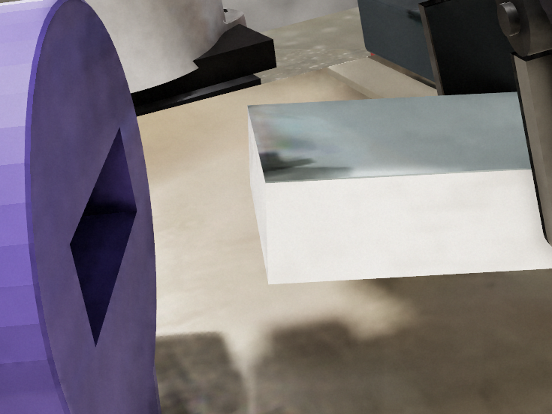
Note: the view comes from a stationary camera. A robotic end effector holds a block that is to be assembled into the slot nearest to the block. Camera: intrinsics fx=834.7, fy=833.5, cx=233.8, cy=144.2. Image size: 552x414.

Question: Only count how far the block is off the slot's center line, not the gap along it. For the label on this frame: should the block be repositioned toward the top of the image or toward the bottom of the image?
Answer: Bottom
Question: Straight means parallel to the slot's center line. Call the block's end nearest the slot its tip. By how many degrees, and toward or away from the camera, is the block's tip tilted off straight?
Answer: 7 degrees, toward the camera.
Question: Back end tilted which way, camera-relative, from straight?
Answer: Away from the camera.
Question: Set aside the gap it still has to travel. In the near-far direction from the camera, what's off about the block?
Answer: It's too near the camera.
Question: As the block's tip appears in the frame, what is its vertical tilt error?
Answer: Tip tilted up
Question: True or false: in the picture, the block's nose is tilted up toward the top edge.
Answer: True
